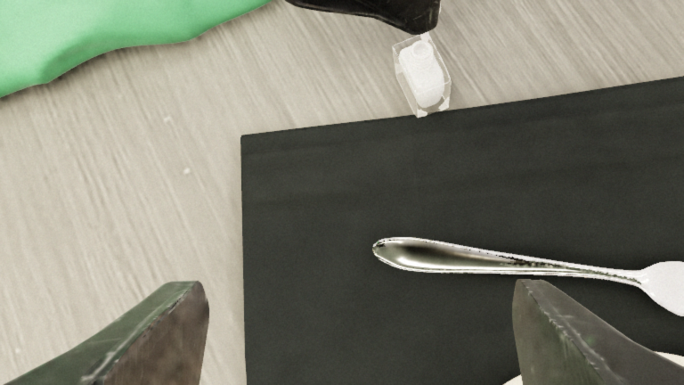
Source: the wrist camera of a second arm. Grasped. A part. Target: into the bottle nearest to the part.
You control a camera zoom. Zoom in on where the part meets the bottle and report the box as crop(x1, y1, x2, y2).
crop(370, 0, 470, 100)
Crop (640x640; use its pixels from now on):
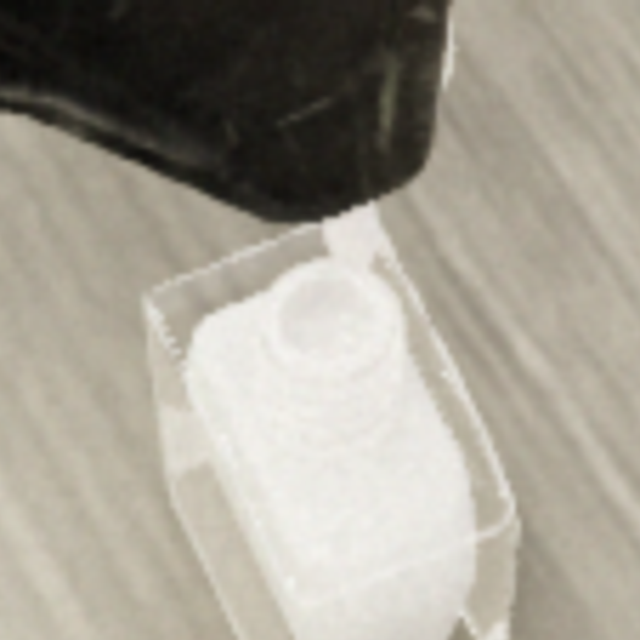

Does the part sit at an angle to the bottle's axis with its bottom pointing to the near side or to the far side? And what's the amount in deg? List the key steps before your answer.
If it were straight, the part would be seen about 31° from end-on
It's seen about 32° from end-on
Its upper end leans 32 - 31 = 1° to the far side, so its bottom points to the near side
=> near side, 1°
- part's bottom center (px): (352, 264)
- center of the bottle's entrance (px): (327, 315)
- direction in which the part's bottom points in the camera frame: [0.13, 0.35, 0.93]
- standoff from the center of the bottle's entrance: 7.2 mm
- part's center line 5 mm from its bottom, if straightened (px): (352, 228)
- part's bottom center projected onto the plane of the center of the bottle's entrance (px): (353, 313)
